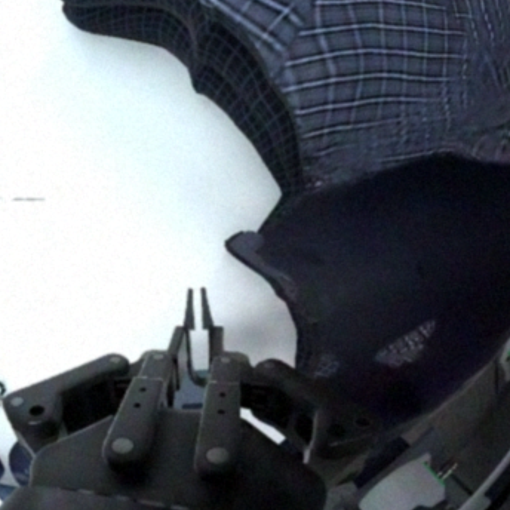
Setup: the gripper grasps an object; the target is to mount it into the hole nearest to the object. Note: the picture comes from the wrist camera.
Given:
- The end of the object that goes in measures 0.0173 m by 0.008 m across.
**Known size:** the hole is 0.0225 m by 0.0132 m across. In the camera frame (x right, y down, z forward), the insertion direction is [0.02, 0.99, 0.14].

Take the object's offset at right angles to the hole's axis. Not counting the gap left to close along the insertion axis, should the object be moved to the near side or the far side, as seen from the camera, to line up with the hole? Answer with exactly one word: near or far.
far
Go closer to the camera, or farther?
Farther.
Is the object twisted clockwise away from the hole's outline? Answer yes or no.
Yes
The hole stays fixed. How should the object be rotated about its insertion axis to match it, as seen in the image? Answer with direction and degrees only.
counterclockwise 11 degrees
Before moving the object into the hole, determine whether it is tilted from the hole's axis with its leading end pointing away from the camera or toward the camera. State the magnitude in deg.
away, 15°
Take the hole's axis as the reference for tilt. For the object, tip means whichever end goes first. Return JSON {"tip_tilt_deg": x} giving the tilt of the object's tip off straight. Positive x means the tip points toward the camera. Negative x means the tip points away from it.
{"tip_tilt_deg": -15}
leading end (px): (202, 384)
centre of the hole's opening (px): (197, 408)
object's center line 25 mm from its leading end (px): (200, 359)
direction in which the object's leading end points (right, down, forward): [0.01, 0.92, 0.39]
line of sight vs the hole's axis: 49°
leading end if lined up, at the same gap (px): (195, 381)
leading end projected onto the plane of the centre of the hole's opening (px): (203, 411)
